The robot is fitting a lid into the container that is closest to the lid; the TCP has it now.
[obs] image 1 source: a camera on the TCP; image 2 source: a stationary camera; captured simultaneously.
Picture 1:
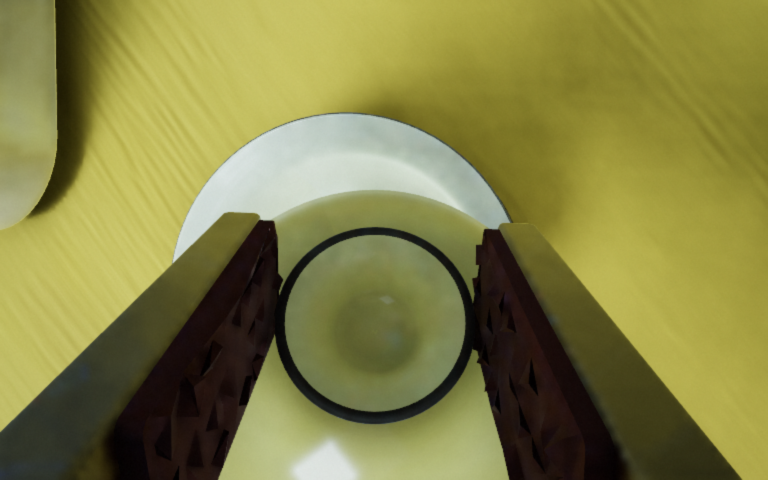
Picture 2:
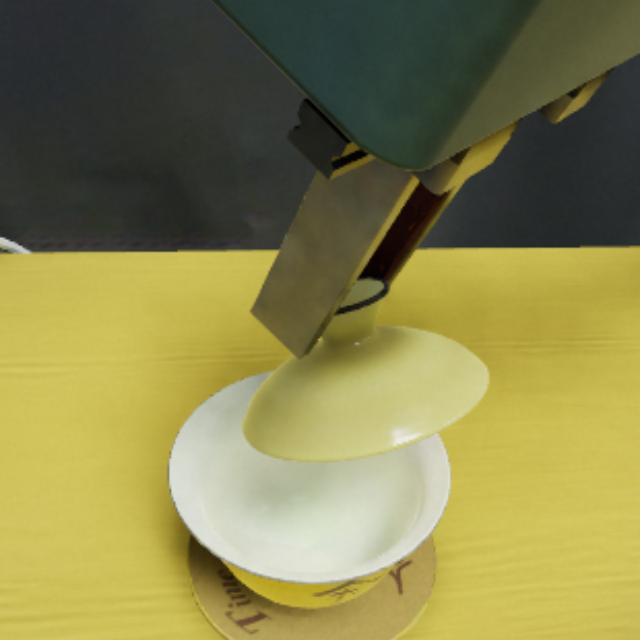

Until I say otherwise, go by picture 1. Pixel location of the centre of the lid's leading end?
(374, 358)
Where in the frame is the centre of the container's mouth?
(339, 294)
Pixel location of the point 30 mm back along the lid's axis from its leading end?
(375, 318)
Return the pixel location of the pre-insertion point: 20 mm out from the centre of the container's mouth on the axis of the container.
(317, 305)
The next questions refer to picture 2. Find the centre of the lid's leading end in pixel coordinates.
(363, 398)
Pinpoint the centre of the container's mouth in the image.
(312, 462)
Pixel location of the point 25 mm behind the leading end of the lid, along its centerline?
(344, 316)
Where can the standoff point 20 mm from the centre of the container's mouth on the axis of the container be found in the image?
(313, 418)
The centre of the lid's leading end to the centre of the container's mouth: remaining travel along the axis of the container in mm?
23.2 mm
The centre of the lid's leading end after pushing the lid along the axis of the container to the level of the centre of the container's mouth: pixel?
(357, 451)
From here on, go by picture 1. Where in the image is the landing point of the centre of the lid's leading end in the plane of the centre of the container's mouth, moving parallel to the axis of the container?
(389, 336)
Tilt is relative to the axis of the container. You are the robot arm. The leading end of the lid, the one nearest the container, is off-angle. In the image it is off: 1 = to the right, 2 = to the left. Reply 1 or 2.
2
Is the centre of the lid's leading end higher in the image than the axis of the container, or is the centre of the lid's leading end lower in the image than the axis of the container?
lower
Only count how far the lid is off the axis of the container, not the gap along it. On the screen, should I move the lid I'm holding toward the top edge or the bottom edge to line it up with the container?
top
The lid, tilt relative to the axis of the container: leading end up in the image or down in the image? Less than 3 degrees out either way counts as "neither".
down
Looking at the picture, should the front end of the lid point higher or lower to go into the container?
higher
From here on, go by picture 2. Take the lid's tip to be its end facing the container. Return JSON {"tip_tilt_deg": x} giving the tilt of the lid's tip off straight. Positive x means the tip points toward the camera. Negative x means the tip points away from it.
{"tip_tilt_deg": 20}
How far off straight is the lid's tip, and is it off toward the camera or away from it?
20°, toward the camera
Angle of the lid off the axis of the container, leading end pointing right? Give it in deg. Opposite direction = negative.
17
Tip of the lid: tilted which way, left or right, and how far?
17° to the right
